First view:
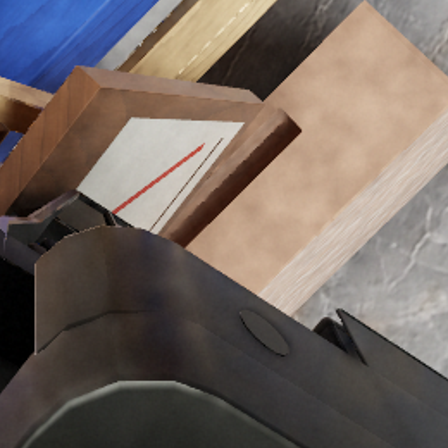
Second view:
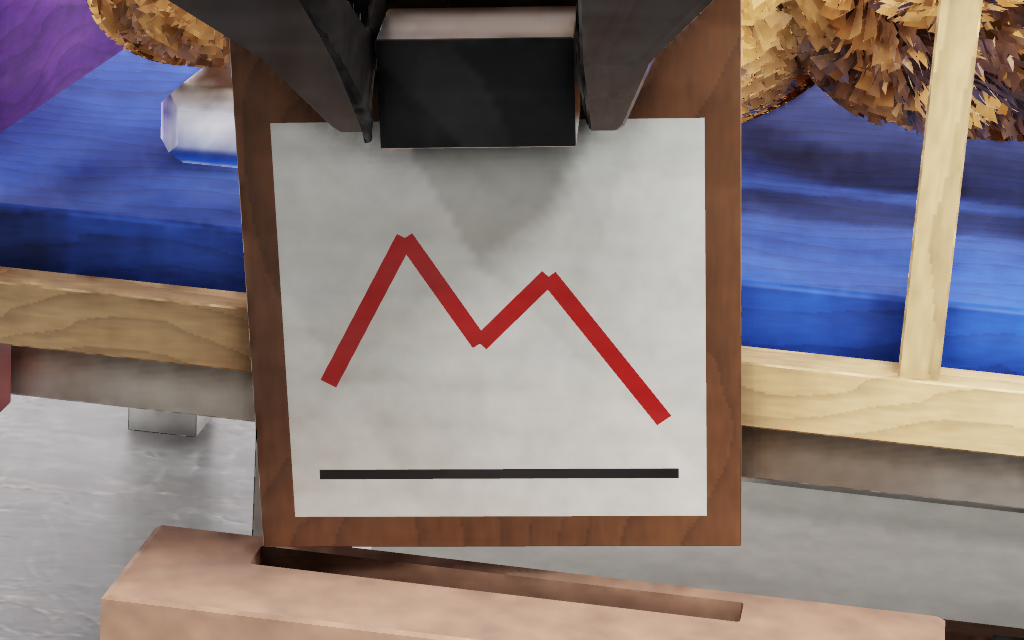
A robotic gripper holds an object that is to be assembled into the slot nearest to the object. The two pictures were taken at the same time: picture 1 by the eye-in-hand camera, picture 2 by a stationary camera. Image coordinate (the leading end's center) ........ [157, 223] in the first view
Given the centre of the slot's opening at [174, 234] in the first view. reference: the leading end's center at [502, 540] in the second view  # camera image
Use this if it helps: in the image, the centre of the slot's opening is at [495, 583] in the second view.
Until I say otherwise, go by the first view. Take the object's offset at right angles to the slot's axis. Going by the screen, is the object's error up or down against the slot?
The error is up on the screen.
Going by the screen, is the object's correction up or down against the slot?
The correction is down on the screen.
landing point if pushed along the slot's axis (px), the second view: [499, 576]
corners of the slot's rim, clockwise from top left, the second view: [261, 545], [743, 602], [739, 622], [249, 563]
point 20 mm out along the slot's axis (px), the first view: [140, 232]
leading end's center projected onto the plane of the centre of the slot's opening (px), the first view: [166, 224]
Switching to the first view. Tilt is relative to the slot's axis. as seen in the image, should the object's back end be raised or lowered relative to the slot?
it should be raised.
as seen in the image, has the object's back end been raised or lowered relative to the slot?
it's been lowered.
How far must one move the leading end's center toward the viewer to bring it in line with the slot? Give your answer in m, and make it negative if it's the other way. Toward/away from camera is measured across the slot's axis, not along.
+0.0020
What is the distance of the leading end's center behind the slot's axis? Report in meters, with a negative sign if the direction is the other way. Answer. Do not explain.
+0.0020
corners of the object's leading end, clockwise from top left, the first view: [247, 90], [265, 105], [70, 353], [54, 336]
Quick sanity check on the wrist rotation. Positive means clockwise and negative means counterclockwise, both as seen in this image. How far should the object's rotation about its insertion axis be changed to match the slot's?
6°
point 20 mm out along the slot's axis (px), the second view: [504, 455]
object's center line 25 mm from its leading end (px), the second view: [496, 382]
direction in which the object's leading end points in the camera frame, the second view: [0.03, 0.93, 0.36]
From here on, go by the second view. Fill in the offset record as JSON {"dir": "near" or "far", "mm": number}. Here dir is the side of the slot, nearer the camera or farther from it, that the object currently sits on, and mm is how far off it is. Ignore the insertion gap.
{"dir": "far", "mm": 2.8}
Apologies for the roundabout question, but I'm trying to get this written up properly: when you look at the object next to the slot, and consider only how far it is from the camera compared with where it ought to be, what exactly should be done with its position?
Move it closer to the camera
